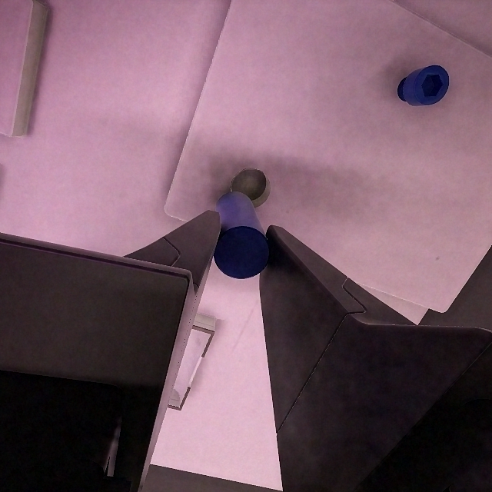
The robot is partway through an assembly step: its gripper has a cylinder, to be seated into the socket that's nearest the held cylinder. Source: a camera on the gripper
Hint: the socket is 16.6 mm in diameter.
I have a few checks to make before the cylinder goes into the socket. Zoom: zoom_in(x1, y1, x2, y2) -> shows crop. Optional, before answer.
zoom_in(170, 150, 310, 290)
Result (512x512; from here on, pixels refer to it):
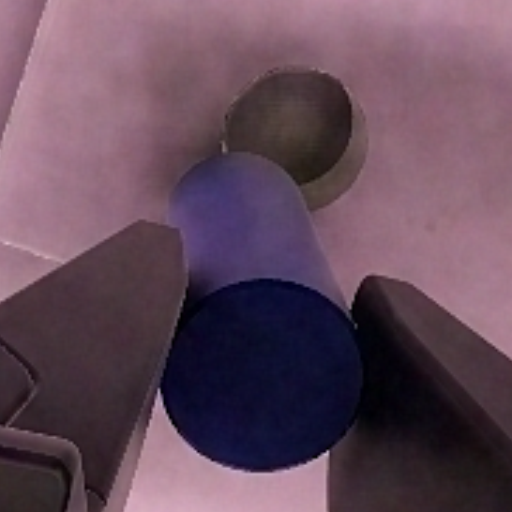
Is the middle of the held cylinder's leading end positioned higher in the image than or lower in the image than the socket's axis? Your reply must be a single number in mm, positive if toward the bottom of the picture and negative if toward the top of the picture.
9
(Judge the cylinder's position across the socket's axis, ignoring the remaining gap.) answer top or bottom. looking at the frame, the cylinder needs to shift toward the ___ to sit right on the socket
top
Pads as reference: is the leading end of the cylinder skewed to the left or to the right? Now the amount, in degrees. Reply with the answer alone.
Right, 2 deg
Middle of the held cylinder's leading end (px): (236,220)
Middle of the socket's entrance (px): (295,141)
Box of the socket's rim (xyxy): [223, 67, 367, 211]
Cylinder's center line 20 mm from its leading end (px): (244,268)
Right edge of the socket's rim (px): (368,140)
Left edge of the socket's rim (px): (222,142)
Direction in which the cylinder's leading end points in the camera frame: [-0.07, -0.35, 0.94]
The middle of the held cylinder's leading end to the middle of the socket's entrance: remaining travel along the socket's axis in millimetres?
Hard to tell from nearly end-on: probably 0 to 11 mm. A side view would settle it.
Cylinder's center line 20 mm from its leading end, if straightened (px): (243,269)
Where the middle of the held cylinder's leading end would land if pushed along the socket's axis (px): (236,215)
